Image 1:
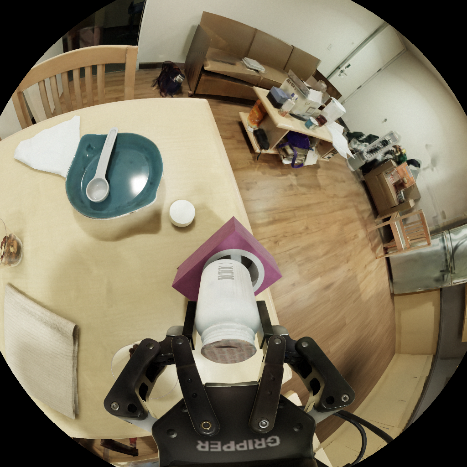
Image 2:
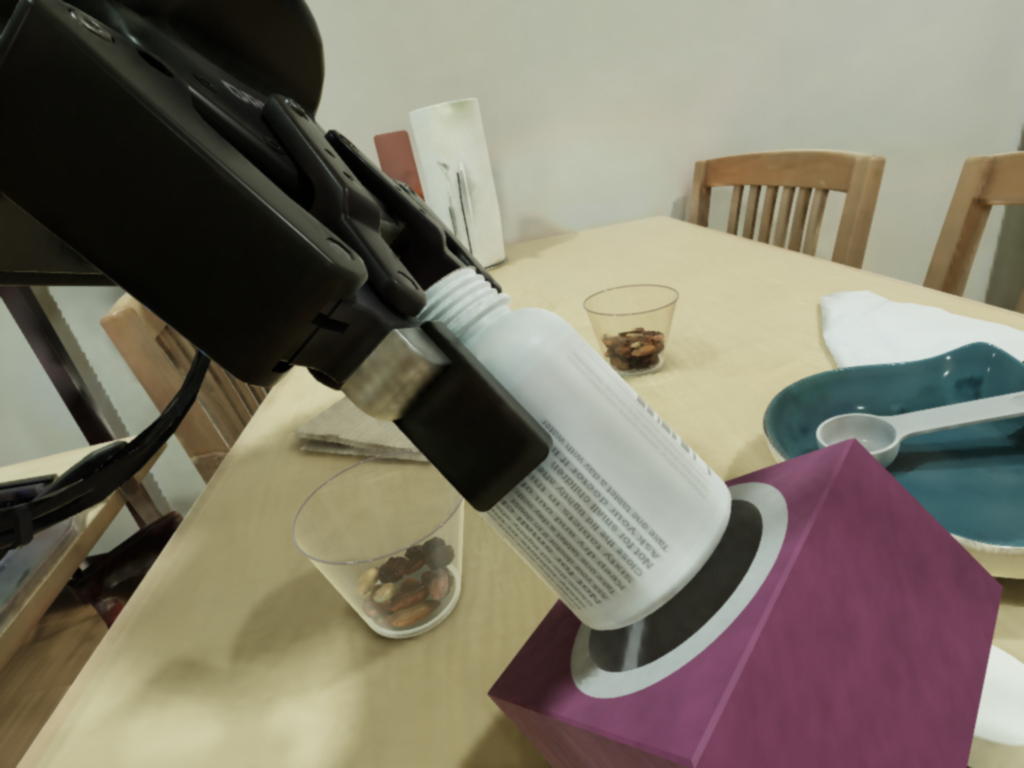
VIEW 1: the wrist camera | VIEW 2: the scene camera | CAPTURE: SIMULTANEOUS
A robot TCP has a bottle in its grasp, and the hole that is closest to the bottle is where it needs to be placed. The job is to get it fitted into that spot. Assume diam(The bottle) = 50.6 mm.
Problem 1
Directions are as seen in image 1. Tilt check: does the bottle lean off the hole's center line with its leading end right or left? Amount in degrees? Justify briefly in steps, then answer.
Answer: Leading end at [225, 278]
50 mm back along its center line: [227, 314]
If it were straight, that would be at [226, 314]
The difference has a component of 1.0 px right
At about 1.22 px/mm, that's 1.0 / 1.22 = 0.8 mm
Its back end leans asin(0.8 / 50) = 1° that way, so its leading end points left
So: Left, 1°
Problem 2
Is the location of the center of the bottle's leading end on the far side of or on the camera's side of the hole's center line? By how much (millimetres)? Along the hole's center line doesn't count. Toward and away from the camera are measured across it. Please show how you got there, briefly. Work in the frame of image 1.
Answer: Image 1: leading end at [225, 278], hole at [233, 276]
Image 2: leading end at [657, 556], hole at [669, 578]
Let g be the gap along the axis, d the offset away from image 1's camera, and s the offset to the right in image 1
s ≈ -8.1 mm
In image 1 it looks 1.5 mm out along the axis: 0.59 g + 0.8 d + 0.03 s = 1.5
In image 2 it looks 5.6 mm out along the axis: 0.93 g + 0.08 d - 0.37 s = 5.6
Solving: g = 2.8 mm, d = 0.1 mm
So: Far side, 0.1 mm
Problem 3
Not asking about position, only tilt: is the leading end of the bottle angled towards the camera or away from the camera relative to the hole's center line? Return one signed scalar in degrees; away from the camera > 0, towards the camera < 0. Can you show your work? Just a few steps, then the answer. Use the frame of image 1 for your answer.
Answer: If it were straight, the bottle would be seen about 37° from end-on
It's seen about 37° from end-on
Its back end leans 37 - 37 = 0°
So: 0
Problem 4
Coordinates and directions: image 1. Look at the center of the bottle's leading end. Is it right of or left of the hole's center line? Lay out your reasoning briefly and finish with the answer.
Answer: Leading end at [225, 278], hole at [233, 276]
Gap along the axis ≈ 2.8 mm
Pushed straight in, it lands at [225, 276]
Its miss has a component of 7.7 px left
Scale that way ≈ 0.95 px/mm
Offset = 7.7 / 0.95 = 8.1 mm
So: Left
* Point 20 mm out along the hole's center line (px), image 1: [234, 288]
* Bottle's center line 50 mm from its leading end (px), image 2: [523, 416]
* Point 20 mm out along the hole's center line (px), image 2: [611, 517]
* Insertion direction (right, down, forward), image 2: [0.69, 0.72, -0.06]
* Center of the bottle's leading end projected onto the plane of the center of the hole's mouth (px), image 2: [665, 564]
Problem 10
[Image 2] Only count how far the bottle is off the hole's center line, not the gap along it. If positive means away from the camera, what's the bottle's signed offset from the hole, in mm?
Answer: +8.0 mm
